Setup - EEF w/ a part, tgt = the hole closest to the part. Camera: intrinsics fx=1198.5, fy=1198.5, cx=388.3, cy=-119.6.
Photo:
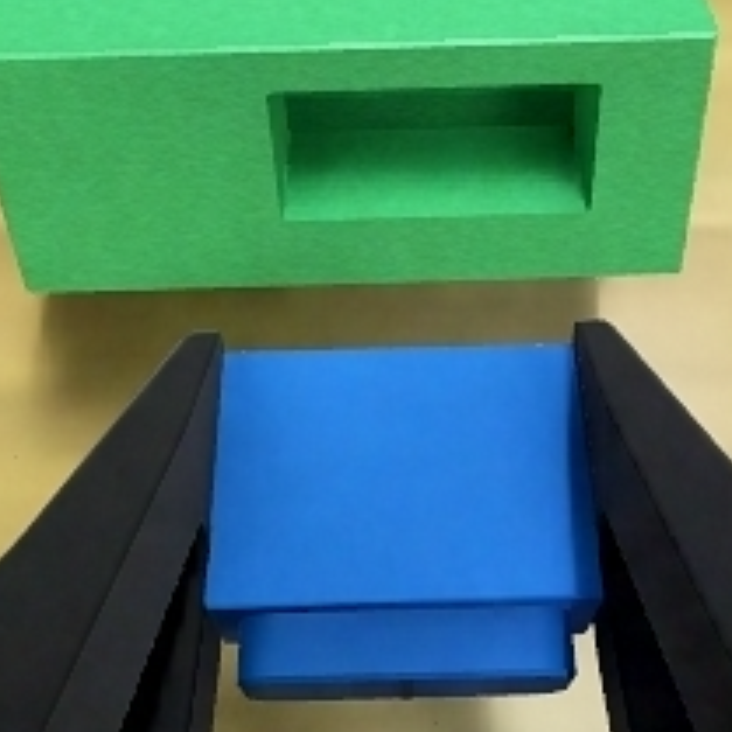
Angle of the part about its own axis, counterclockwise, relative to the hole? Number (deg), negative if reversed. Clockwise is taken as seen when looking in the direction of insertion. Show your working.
Across its leading end, its midline runs from [226, 382] to [571, 374]
Matched to the hole, that would run from [227, 383] to [571, 373]
So it's rolled about 1° clockwise
Final answer: -1

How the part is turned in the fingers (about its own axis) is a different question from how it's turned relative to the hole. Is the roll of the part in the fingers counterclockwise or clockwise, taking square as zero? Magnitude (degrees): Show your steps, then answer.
Across its leading end, its midline runs from [226, 382] to [571, 374]
Square in the fingers, that would run from [227, 383] to [571, 372]
So it's rolled about 1° clockwise
Final answer: 1° clockwise

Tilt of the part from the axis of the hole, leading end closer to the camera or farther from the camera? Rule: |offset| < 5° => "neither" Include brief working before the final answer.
If it were straight, the part would be seen about 56° from end-on
It's seen about 71° from end-on
Its tail end leans 71 - 56 = 15° farther from the camera, so its leading end points closer to the camera
Final answer: closer

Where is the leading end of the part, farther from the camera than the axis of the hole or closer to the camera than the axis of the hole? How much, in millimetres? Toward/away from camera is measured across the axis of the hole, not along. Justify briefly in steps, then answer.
Leading end at [399, 378], hole at [434, 154]
Gap along the axis ≈ 29.2 mm
Pushed straight in, it lands at [394, 144]
Its miss has a component of 11.4 px closer to the camera
Scale that way ≈ 6.35 px/mm
Offset = 11.4 / 6.35 = 1.8 mm
Final answer: 1.8 mm closer

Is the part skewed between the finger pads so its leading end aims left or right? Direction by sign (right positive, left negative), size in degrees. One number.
0
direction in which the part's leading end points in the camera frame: [-0.02, -0.75, 0.66]
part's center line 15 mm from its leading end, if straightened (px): [402, 543]
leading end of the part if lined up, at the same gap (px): [448, 388]
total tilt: 16°
